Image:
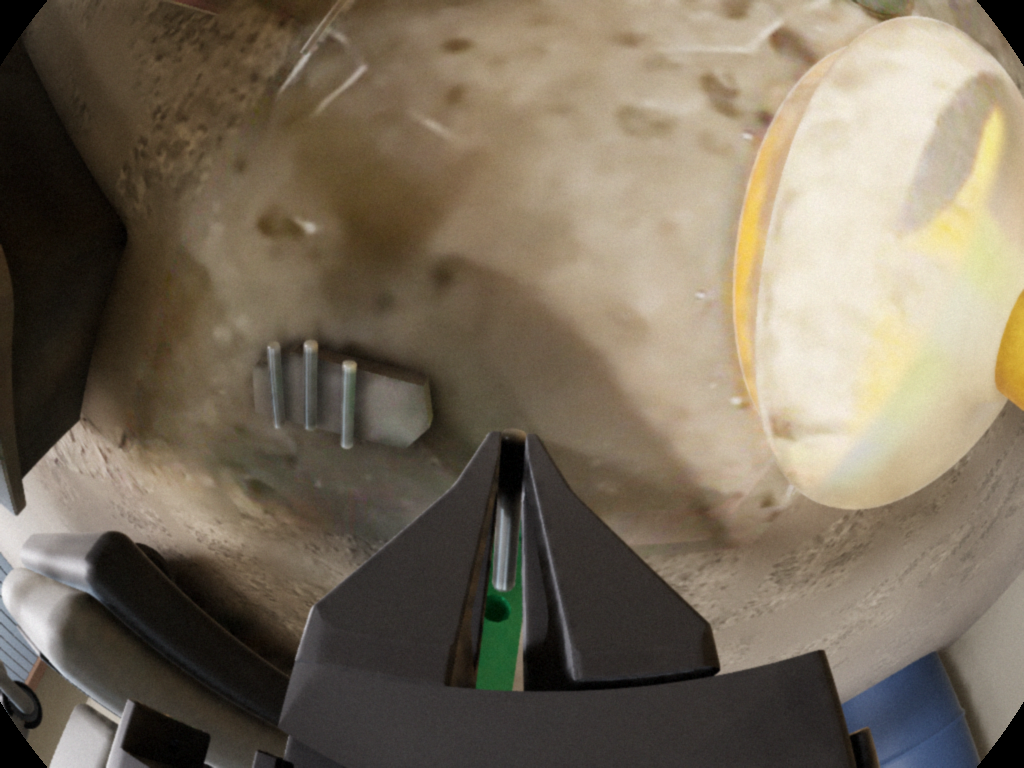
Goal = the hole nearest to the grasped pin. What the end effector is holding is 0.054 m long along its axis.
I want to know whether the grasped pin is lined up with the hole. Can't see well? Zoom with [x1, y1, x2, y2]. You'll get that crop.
[420, 490, 600, 670]
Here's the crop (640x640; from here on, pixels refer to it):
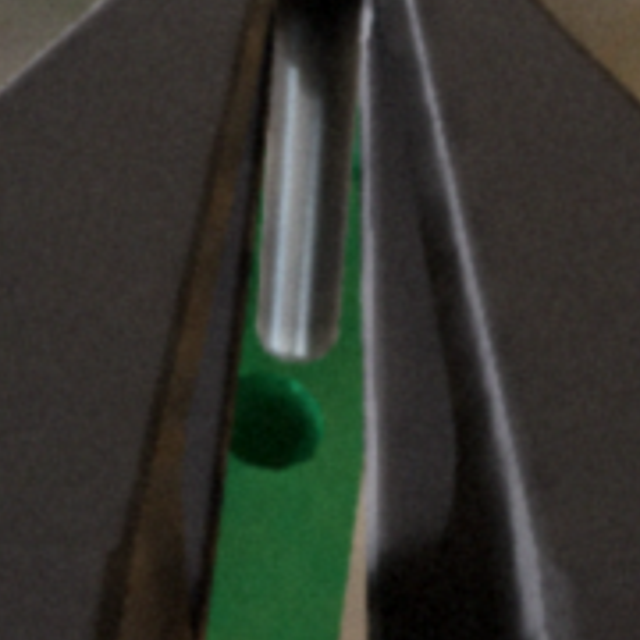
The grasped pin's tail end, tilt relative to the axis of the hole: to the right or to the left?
Left
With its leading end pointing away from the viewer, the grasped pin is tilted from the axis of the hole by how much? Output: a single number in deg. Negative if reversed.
-16
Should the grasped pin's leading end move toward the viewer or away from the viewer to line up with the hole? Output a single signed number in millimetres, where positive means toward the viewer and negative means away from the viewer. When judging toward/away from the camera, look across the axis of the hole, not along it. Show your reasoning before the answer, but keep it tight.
Leading end at (296, 345), hole at (268, 420)
Gap along the axis ≈ 15.2 mm
Pushed straight in, it lands at (262, 420)
Its miss has a component of 2.8 px toward the viewer
Scale that way ≈ 8.31 px/mm
Offset = 2.8 / 8.31 = 0.3 mm
=> -0.3
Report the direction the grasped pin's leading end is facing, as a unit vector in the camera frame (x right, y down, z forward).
[-0.06, 0.98, 0.17]
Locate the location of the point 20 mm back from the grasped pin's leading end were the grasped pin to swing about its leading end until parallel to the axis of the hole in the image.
(350, 223)
